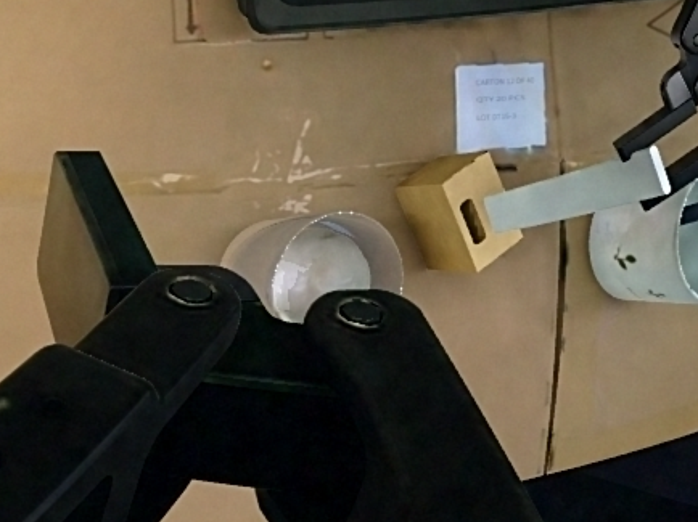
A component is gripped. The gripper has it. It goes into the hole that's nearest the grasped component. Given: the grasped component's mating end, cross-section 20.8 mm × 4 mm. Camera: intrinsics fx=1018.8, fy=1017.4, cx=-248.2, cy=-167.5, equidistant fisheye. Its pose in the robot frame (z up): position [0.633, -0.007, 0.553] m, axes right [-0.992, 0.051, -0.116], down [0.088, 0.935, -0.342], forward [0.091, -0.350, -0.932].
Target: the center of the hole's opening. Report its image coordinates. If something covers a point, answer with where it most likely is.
(473, 221)
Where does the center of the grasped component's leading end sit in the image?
(491, 215)
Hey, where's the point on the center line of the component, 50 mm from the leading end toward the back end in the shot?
(538, 202)
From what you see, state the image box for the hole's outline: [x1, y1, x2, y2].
[459, 198, 486, 244]
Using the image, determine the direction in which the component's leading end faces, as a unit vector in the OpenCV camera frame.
[0.19, 0.44, 0.88]
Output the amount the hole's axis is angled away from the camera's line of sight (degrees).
33°
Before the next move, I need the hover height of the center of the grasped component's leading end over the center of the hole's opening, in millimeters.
21 mm
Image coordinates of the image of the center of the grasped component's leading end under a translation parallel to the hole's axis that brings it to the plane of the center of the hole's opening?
(470, 215)
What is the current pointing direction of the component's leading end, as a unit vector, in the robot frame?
[-0.07, 0.12, -0.99]
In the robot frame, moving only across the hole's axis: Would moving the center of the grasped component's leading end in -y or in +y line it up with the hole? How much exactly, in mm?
+y, 4 mm
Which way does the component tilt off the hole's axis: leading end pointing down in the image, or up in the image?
down
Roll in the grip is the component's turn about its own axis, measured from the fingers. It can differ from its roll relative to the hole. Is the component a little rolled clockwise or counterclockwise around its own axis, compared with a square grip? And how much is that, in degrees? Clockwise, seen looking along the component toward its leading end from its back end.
clockwise, 10°
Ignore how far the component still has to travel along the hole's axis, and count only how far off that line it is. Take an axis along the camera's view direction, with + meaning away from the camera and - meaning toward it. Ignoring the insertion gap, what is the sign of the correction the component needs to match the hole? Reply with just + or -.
+
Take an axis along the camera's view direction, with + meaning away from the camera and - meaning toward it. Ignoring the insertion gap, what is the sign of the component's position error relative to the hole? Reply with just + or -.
-
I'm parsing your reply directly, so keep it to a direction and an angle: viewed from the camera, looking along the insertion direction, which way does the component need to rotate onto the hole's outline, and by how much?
counterclockwise 11°
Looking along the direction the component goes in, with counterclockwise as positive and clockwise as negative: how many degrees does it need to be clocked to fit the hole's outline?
11°
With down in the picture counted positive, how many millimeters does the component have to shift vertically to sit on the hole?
3 mm
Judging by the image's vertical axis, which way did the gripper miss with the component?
Up
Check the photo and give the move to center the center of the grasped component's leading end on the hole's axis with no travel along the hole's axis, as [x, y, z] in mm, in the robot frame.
[-1.7, 3.6, 0.0]
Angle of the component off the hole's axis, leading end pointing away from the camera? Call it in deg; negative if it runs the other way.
+5
